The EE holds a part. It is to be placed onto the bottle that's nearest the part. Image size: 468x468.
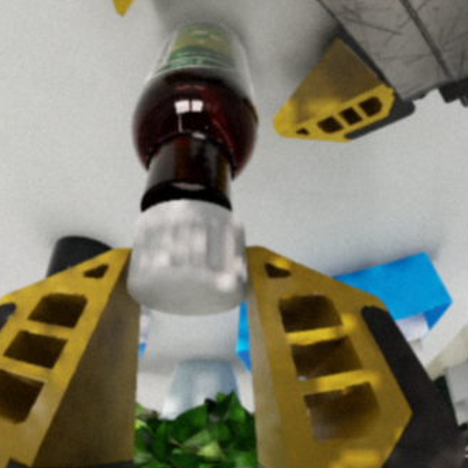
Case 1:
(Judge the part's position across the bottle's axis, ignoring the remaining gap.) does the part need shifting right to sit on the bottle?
no
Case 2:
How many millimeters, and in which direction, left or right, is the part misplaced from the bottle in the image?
1.8 mm, right
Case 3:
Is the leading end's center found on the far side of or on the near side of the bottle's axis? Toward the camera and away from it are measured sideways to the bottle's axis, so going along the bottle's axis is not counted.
far side
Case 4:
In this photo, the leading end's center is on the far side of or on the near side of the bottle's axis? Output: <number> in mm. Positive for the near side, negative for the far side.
-2.9
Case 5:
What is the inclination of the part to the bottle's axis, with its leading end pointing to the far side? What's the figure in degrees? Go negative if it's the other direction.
-5
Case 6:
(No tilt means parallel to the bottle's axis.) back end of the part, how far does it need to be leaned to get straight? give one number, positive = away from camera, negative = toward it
-5°
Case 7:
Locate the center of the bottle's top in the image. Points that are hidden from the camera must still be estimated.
(186, 212)
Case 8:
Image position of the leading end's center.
(190, 232)
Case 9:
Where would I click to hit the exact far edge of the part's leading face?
(187, 257)
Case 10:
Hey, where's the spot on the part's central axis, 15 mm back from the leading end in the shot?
(187, 282)
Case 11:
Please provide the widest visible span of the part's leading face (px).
109 px
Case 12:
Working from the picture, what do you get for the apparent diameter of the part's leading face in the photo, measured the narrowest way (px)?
58 px
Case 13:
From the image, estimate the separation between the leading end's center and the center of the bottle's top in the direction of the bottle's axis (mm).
4.8 mm
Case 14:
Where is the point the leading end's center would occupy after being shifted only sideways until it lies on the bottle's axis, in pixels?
(184, 225)
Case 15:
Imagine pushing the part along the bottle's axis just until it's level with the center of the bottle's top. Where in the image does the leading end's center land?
(191, 219)
